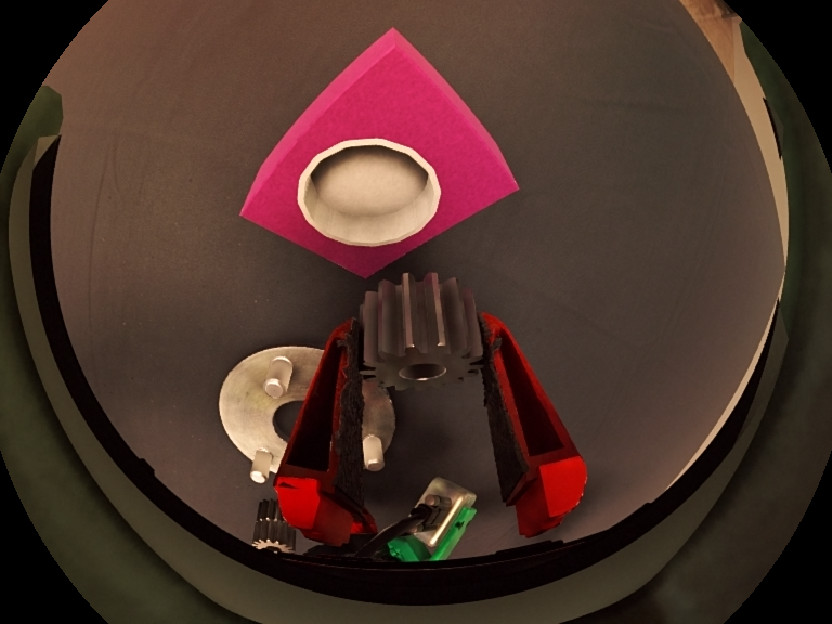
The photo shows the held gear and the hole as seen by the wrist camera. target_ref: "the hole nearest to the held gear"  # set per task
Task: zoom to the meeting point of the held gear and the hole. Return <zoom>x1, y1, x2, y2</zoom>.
<zoom>260, 80, 590, 410</zoom>
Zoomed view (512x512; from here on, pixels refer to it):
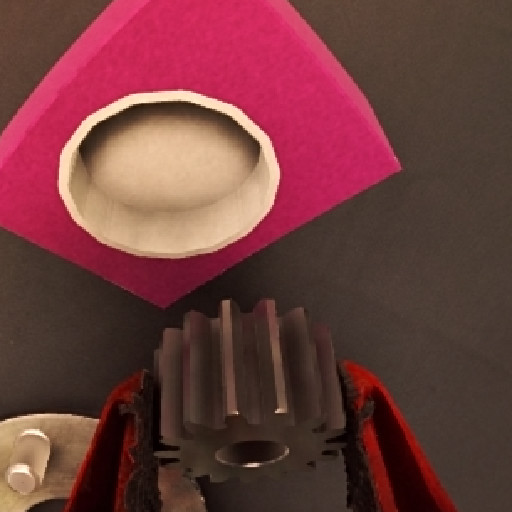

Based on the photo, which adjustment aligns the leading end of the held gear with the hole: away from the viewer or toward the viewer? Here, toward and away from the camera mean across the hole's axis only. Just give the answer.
toward

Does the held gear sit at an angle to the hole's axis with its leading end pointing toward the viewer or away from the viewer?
away

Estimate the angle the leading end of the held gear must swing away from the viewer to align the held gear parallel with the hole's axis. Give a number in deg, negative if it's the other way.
-3.8
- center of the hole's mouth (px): [168, 186]
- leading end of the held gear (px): [244, 353]
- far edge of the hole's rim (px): [175, 253]
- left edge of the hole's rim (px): [69, 195]
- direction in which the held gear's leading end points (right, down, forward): [-0.06, -0.85, 0.53]
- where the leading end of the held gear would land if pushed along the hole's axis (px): [235, 261]
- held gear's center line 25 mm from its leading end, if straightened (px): [253, 455]
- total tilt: 3.9°
